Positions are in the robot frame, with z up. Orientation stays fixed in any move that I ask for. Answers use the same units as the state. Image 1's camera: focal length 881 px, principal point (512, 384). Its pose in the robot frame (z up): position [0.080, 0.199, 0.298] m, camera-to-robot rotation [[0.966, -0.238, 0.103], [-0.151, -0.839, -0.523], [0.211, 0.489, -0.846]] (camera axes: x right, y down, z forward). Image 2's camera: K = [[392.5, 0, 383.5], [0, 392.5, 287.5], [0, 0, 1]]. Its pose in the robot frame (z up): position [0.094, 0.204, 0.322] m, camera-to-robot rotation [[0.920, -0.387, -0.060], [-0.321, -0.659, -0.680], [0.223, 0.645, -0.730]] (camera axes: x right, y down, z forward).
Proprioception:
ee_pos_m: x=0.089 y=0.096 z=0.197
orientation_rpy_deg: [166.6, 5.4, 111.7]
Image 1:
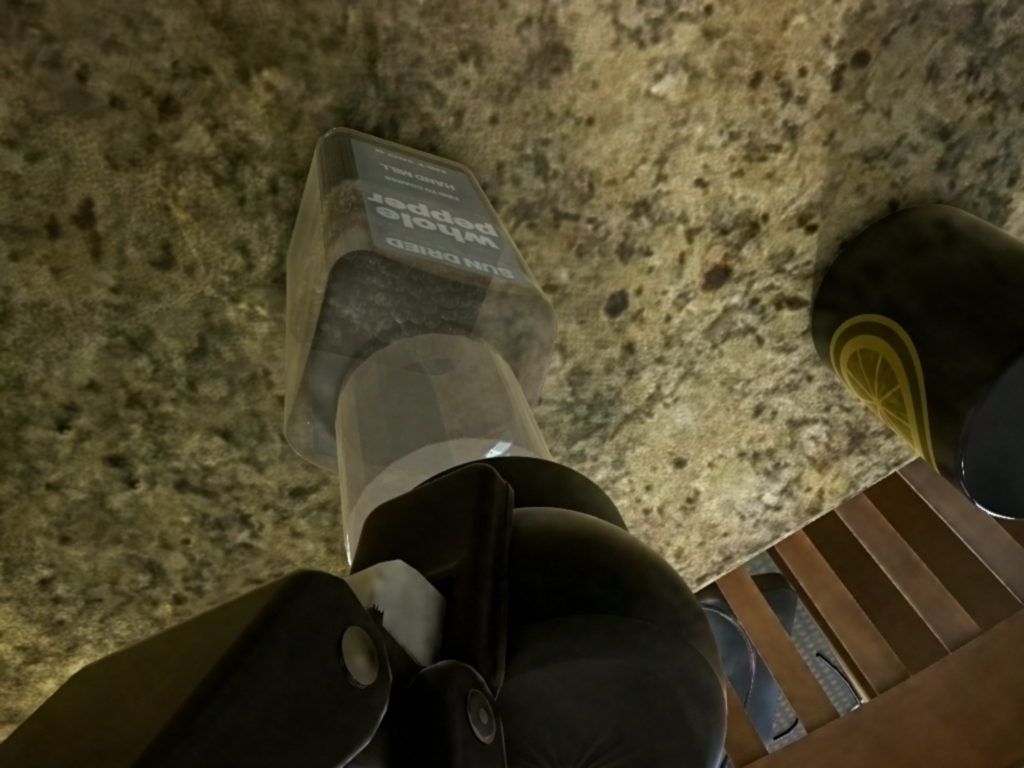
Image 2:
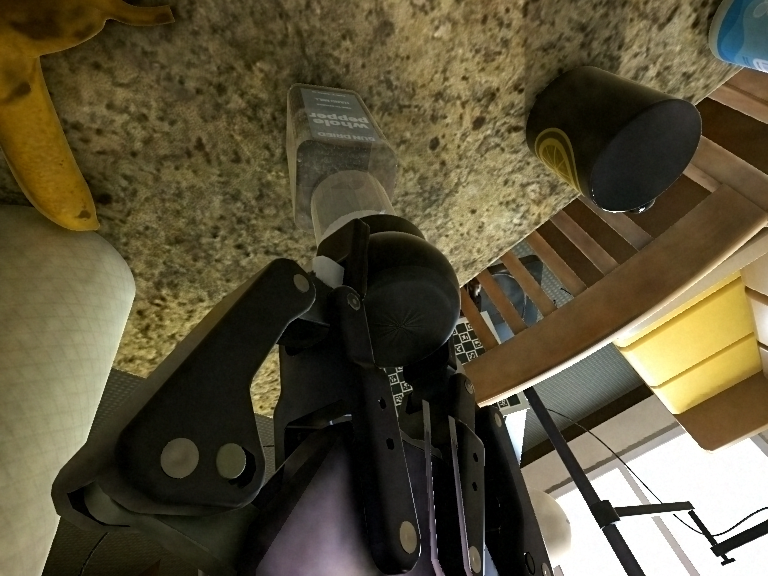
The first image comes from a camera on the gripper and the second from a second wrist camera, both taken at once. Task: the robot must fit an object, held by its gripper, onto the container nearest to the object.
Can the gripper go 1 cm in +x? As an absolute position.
x=0.099 y=0.096 z=0.197
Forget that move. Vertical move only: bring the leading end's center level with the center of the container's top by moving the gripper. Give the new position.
x=0.089 y=0.096 z=0.183
